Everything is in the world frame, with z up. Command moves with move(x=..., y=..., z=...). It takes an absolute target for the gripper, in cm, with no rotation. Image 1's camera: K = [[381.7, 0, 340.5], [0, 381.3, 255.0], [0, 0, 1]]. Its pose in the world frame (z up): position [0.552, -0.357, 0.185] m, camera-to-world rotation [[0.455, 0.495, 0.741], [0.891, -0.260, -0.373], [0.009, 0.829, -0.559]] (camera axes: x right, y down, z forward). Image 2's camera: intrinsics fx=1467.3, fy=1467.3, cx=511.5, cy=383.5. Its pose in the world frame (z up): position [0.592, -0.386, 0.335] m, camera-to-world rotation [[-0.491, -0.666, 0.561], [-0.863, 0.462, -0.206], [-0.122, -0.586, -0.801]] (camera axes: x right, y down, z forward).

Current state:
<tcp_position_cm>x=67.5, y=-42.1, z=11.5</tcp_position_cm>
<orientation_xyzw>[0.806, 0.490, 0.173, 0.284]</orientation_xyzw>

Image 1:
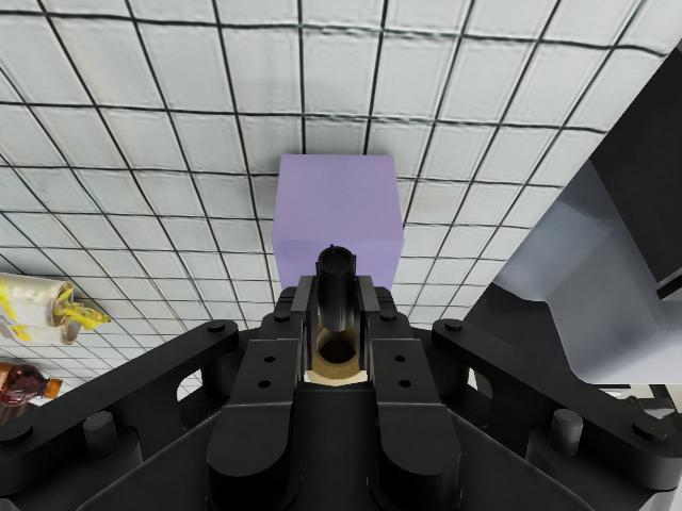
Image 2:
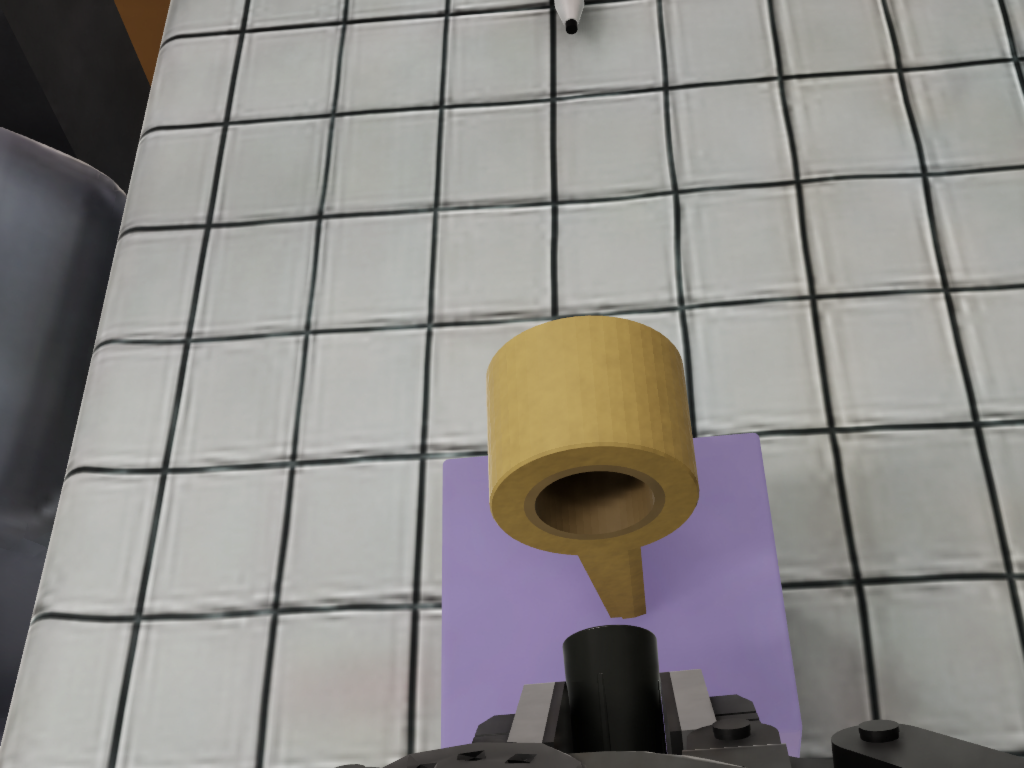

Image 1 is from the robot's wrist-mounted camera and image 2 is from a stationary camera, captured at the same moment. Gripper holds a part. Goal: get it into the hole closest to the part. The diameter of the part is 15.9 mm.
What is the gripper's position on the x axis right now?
67.5

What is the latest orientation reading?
[0.806, 0.490, 0.173, 0.284]

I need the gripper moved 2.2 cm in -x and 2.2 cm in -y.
move(x=65.3, y=-44.3, z=11.5)
